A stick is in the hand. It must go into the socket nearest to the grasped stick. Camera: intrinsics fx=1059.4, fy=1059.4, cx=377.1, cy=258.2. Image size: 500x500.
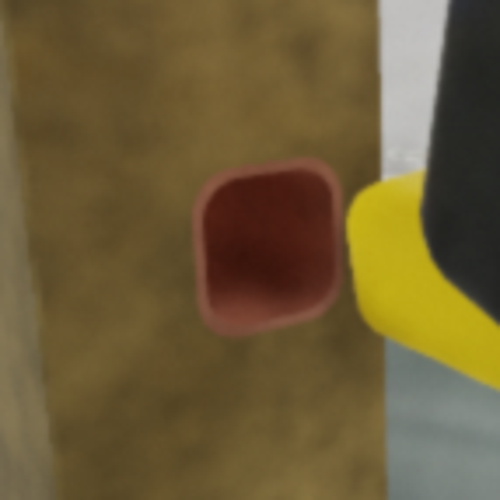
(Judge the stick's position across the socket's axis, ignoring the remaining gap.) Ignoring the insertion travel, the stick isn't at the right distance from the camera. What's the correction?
Bring it closer to the camera.
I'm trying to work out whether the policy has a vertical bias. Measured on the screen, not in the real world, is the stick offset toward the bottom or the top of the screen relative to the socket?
Top
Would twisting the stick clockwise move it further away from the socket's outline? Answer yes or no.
No
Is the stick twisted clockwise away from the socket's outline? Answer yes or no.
No
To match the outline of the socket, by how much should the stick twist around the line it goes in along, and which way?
Clockwise, 7.0°.
